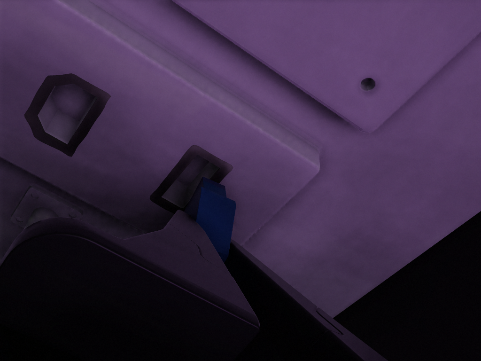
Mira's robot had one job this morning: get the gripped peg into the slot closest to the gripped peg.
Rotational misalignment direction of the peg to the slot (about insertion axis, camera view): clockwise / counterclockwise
counterclockwise
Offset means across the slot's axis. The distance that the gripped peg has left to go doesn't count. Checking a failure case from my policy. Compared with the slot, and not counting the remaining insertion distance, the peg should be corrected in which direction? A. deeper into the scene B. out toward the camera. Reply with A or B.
B
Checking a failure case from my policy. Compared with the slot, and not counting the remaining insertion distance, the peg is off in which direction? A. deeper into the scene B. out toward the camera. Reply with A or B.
A
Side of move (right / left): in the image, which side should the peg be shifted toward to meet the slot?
Left
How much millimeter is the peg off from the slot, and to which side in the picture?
3.8 mm to the right
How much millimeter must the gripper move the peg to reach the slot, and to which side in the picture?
3.8 mm to the left
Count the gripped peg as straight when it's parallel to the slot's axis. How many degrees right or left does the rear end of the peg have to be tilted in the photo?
6° left.
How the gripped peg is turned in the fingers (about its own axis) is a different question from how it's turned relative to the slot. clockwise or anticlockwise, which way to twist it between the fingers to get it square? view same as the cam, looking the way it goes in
clockwise
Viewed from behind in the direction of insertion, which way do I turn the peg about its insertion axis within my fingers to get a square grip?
Clockwise
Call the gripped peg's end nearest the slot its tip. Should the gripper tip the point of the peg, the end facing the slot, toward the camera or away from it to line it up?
Toward the camera
